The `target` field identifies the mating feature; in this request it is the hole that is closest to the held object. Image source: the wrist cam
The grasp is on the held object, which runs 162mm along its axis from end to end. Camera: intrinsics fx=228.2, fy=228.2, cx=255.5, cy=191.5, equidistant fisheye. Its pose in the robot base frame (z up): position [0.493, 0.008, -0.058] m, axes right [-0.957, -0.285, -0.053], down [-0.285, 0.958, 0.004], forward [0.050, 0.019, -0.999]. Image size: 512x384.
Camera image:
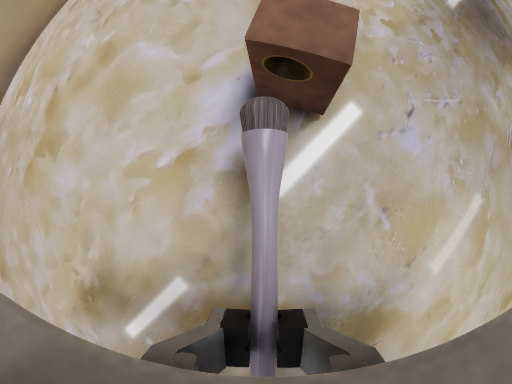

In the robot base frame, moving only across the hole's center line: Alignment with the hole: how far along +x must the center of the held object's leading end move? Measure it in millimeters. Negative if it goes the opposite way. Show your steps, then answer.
Move right ≈ 4.7 mm, along [-0.99, 0.00, -0.10]
Move farther from the camera ≈ 5.3 mm, along [0.10, 0.00, -0.99]
x: 4.7 × -0.99 + 5.3 × 0.1 = -4.1 mm
Answer: -4.1
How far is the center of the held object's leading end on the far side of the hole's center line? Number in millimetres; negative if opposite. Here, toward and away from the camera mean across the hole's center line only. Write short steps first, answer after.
Leading end at (264, 98), hole at (286, 69)
Gap along the axis ≈ 17.5 mm
Pushed straight in, it lands at (277, 58)
Its miss has a component of 6.9 px closer to the camera
Scale that way ≈ 1.3 px/mm
Offset = 6.9 / 1.3 = 5.3 mm
Answer: -5.3
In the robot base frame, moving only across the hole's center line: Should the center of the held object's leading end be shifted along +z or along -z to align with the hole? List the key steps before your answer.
Move right ≈ 4.7 mm, along [-0.99, 0.00, -0.10]
Move farther from the camera ≈ 5.3 mm, along [0.10, 0.00, -0.99]
z: 4.7 × -0.1 + 5.3 × -0.99 = -5.7 mm
Answer: -z
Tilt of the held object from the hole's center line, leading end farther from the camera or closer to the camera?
farther
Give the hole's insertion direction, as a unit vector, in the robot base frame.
[0.00, -1.00, 0.00]
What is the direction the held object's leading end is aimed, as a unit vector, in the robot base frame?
[0.29, -0.96, 0.00]
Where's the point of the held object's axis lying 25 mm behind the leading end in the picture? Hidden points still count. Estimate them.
(264, 169)
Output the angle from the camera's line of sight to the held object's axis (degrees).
67
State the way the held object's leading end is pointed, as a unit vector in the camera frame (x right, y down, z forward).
[0.00, -1.00, 0.00]
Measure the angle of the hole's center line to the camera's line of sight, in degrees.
59
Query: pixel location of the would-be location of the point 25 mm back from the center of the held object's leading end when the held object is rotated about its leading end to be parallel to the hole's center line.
(243, 166)
